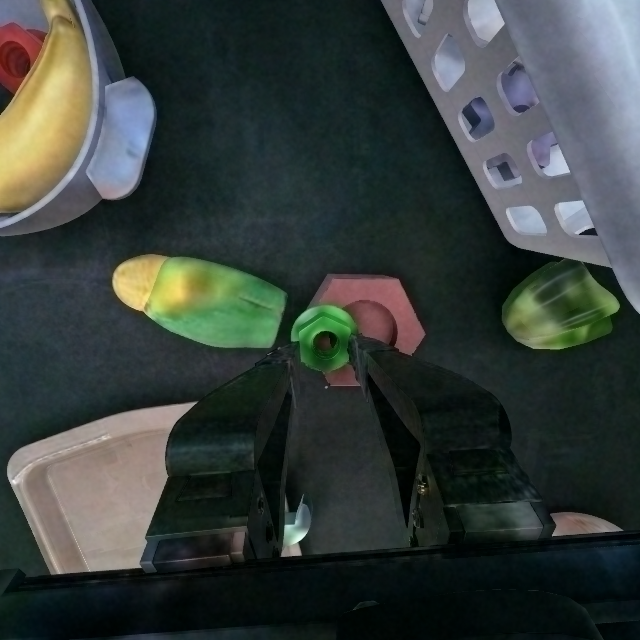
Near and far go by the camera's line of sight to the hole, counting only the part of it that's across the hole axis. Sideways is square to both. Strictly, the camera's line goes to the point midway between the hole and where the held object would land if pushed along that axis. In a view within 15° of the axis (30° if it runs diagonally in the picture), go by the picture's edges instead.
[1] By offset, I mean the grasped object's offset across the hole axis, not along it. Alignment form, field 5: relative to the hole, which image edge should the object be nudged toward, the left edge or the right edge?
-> Right edge

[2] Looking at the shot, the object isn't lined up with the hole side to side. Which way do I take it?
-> Right
